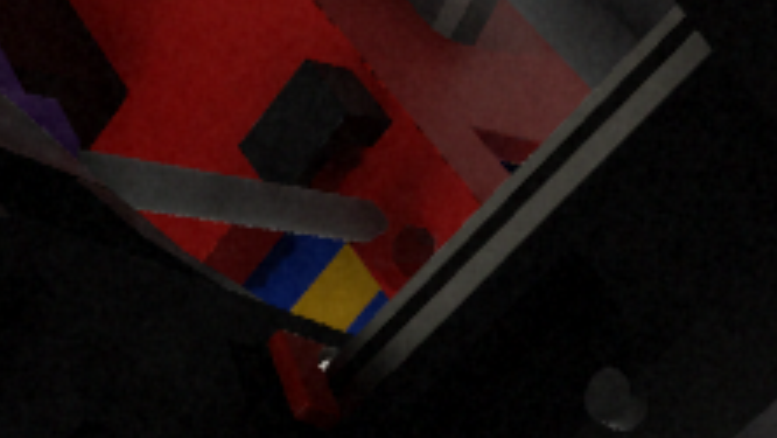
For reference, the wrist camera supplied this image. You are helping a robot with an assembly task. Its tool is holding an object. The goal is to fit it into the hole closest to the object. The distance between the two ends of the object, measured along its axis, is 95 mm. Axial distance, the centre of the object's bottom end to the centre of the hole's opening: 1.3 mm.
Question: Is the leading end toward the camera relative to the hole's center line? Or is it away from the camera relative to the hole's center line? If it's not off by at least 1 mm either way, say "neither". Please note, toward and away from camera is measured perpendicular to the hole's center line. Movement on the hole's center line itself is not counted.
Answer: Away
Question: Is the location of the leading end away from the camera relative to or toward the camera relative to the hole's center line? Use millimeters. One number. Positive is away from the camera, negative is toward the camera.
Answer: +3.3
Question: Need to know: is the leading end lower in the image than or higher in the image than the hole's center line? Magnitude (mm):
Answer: 3.1 mm higher
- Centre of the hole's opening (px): [405, 249]
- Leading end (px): [383, 224]
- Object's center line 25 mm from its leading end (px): [272, 206]
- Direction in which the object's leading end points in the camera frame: [0.71, 0.21, 0.68]
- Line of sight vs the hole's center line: 37°
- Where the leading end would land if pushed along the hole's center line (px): [389, 225]
